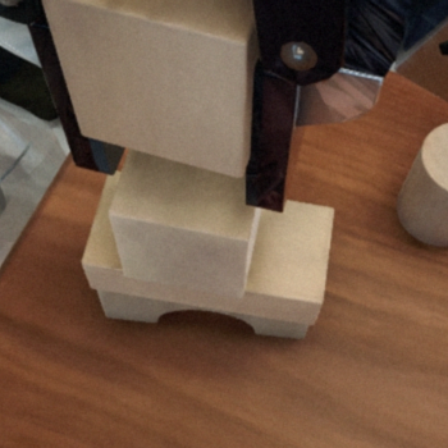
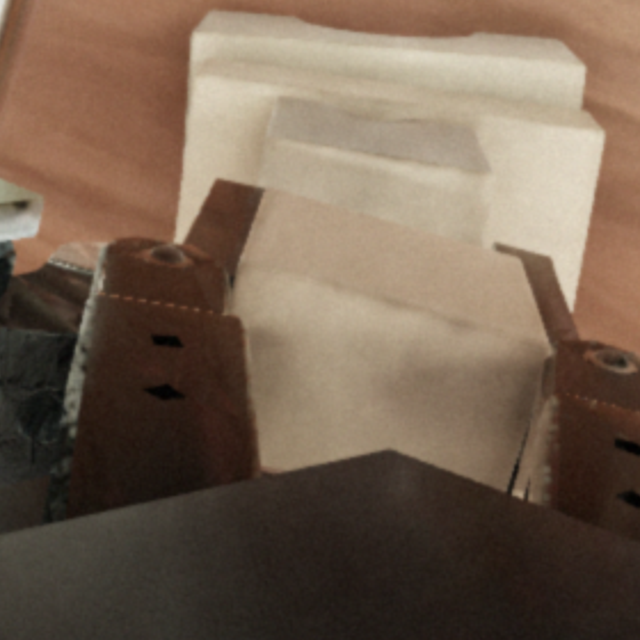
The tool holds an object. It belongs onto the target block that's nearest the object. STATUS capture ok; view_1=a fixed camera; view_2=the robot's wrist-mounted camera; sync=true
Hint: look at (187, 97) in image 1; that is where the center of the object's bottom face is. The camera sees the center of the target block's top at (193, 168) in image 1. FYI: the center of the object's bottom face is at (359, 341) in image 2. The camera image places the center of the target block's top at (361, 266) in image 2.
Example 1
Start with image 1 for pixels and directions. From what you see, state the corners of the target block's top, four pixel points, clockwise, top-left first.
(142, 102), (273, 127), (249, 241), (105, 213)
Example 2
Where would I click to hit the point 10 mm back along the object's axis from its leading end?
(184, 54)
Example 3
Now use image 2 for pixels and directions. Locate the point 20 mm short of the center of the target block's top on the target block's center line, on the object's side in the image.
(363, 318)
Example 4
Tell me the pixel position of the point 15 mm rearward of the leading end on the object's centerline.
(357, 390)
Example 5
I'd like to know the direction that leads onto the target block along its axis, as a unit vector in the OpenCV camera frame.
[-0.02, -0.22, 0.98]
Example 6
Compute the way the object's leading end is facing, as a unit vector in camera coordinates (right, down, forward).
[0.00, -0.20, 0.98]
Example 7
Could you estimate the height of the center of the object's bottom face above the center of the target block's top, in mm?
23
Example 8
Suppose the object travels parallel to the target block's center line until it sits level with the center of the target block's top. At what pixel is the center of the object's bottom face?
(357, 278)
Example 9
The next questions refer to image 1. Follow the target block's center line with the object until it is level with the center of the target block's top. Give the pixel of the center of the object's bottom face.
(190, 174)
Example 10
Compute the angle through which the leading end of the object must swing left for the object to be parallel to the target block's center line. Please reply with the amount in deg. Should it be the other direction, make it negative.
1
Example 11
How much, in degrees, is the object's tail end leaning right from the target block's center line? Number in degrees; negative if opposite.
-1
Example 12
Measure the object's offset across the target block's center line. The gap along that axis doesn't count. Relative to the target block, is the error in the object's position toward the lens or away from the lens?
Toward the lens
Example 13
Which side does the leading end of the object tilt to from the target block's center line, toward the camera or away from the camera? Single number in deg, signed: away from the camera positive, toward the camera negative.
-1
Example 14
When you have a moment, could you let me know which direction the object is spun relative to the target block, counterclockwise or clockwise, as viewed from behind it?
Clockwise
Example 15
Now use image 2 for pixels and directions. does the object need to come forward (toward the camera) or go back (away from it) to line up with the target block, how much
forward, 1 mm
